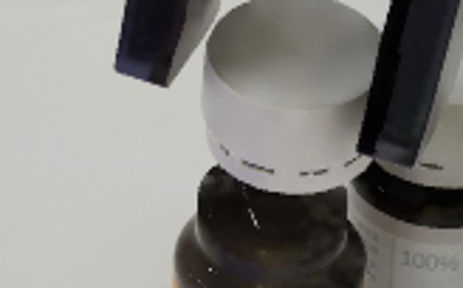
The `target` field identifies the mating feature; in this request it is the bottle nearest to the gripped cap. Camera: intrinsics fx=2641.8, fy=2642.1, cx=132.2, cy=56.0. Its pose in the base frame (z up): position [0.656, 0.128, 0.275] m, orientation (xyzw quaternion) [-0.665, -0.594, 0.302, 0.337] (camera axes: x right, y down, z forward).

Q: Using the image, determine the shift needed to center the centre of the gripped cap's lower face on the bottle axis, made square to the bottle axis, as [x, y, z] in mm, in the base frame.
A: [0.8, -2.1, 0.0]
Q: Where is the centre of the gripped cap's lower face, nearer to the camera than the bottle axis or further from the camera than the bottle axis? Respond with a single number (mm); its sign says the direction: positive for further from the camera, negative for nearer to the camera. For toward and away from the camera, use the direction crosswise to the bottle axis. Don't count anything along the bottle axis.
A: 1.2
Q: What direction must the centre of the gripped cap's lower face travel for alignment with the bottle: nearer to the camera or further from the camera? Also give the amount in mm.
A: 1.2 mm nearer
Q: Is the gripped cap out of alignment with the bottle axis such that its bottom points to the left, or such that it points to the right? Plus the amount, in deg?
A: 0.8° left
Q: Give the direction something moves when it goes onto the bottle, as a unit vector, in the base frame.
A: [0.00, 0.00, -1.00]
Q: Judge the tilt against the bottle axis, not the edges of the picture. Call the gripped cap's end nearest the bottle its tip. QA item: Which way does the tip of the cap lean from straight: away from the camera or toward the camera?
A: The tip leans 4.2° away from the camera.
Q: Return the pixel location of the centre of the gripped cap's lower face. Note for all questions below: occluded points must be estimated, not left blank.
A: [291, 135]
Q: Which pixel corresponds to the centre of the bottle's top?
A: [272, 196]
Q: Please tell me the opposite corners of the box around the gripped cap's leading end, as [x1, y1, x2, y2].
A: [204, 78, 378, 195]
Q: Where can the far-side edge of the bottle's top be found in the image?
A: [275, 149]
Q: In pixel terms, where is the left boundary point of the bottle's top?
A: [196, 192]
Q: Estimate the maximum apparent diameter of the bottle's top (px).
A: 150
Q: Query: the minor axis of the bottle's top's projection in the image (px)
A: 94
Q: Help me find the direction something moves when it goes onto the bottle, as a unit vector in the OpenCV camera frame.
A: [0.00, 0.81, 0.59]
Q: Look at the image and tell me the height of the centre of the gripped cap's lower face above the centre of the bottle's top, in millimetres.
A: 8.5
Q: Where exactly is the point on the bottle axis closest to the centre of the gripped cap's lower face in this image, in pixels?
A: [275, 140]
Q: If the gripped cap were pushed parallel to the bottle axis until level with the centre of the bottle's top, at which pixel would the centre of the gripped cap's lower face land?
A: [289, 190]
